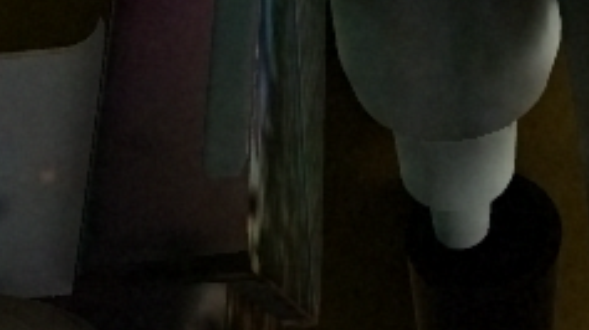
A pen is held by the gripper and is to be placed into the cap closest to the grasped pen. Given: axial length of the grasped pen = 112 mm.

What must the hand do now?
Move the pen 2.0 mm to the right. Then push it straight in.
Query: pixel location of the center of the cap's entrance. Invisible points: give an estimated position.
(484, 231)
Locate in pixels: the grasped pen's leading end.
(461, 225)
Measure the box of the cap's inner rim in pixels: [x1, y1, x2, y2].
[420, 180, 547, 287]
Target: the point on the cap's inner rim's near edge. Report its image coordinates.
(486, 288)
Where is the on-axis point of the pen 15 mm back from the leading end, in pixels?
(454, 111)
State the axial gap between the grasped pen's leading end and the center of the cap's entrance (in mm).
0.9
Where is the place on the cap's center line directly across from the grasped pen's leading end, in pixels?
(484, 224)
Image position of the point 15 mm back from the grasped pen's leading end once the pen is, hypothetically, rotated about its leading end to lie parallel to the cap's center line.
(456, 109)
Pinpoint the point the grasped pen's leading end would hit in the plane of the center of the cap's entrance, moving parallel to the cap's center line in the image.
(461, 231)
